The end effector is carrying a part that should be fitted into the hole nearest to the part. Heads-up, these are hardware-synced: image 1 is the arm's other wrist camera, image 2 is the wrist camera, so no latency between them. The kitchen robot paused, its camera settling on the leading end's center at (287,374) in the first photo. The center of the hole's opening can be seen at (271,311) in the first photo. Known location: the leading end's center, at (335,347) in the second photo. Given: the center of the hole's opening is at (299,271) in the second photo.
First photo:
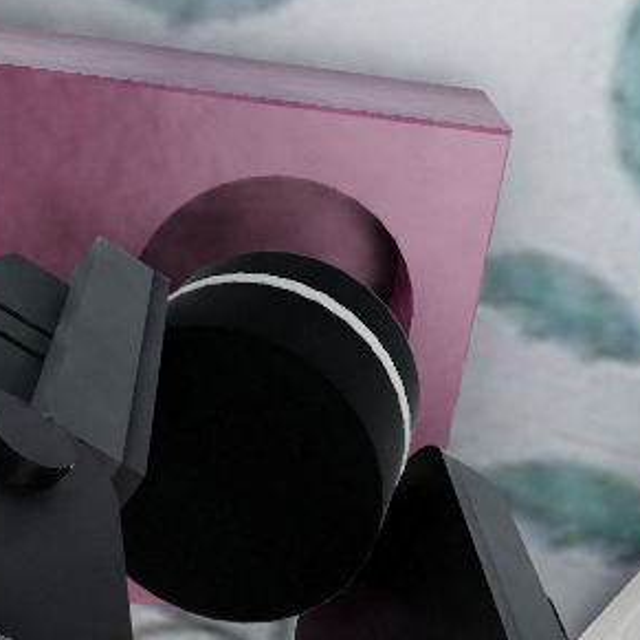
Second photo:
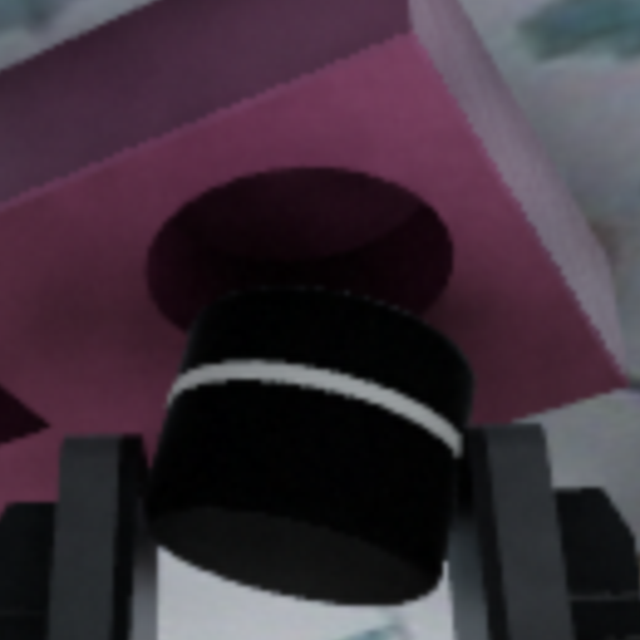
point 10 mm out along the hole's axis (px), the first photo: (275,354)
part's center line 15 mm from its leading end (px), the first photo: (238,450)
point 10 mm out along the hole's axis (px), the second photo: (305,359)
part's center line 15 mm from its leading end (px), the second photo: (300,497)
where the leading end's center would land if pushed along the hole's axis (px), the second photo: (330,283)
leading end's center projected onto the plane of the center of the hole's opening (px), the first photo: (284,340)
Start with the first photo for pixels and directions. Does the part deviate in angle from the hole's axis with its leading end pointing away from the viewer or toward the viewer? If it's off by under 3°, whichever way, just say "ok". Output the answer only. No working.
ok
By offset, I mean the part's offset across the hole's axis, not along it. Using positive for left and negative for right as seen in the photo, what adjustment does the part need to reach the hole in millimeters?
+1 mm
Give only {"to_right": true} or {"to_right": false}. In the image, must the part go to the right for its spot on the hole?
{"to_right": false}
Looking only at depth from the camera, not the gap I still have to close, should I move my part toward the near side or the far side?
Toward the near side.
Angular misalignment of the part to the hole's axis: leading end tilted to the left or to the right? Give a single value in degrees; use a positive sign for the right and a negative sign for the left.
19
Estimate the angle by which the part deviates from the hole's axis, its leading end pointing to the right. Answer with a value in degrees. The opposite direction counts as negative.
19
